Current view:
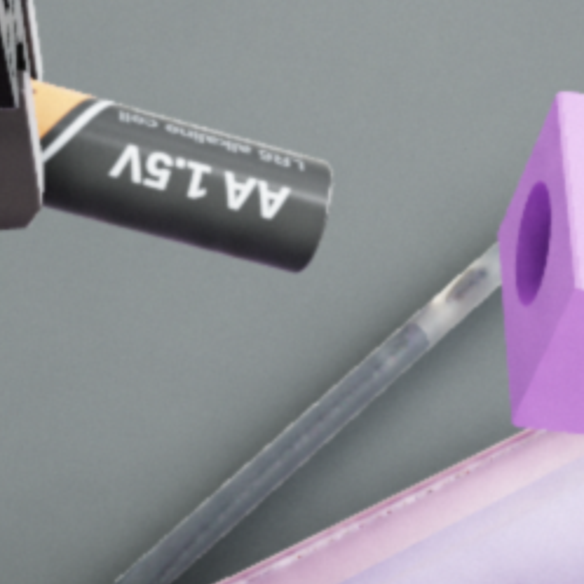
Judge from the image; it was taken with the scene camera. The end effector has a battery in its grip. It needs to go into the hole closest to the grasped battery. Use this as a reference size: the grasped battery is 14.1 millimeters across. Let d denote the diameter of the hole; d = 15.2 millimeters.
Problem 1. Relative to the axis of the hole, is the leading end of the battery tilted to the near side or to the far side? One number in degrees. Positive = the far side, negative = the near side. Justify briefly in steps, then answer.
If it were straight, the battery would be seen about 80° from end-on
It's seen about 74° from end-on
Its back end leans 80 - 74 = 6° to the near side, so its leading end points to the far side
Final answer: 6
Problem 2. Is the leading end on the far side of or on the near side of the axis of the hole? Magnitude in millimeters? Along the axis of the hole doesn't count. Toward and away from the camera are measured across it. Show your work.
Leading end at [315, 218], hole at [532, 243]
Gap along the axis ≈ 25.5 mm
Pushed straight in, it lands at [519, 244]
Its miss has a component of 13.6 px to the far side
Scale that way ≈ 2.06 px/mm
Offset = 13.6 / 2.06 = 6.6 mm
Final answer: 6.6 mm to the far side
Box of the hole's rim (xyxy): [515, 180, 551, 306]
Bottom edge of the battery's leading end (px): [300, 275]
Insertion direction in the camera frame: [0.98, 0.13, 0.15]
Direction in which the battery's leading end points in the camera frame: [0.94, 0.26, 0.24]
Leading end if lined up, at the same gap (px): [324, 217]
